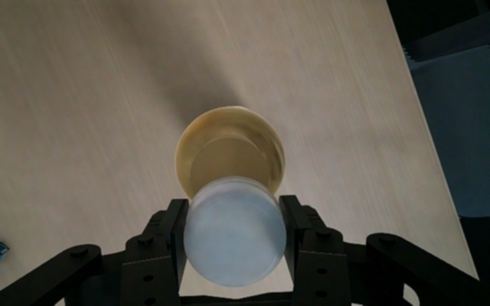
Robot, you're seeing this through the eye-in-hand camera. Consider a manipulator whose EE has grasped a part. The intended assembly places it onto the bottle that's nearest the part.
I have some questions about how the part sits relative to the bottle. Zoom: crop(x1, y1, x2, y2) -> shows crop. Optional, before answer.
crop(100, 16, 390, 306)
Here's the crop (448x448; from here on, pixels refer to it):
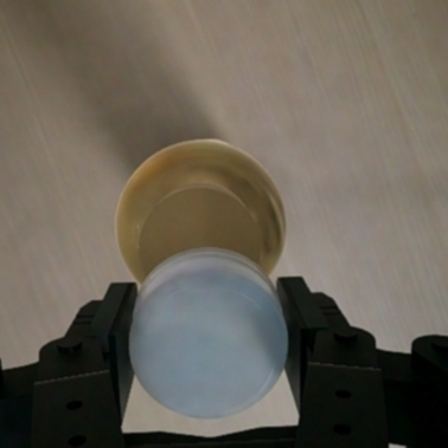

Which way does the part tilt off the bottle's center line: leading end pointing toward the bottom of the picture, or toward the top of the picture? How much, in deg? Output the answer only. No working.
5° up

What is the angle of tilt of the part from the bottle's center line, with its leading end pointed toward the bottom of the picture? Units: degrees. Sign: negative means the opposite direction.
-5

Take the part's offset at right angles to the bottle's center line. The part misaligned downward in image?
Yes

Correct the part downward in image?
No
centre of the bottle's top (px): (200, 248)
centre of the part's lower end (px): (207, 317)
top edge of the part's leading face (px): (207, 246)
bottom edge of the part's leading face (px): (207, 385)
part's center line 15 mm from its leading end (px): (208, 340)
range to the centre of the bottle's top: 16.0 cm
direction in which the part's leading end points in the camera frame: [-0.05, -0.19, 0.98]
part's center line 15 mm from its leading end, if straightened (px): (207, 335)
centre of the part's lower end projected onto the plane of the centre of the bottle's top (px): (207, 310)
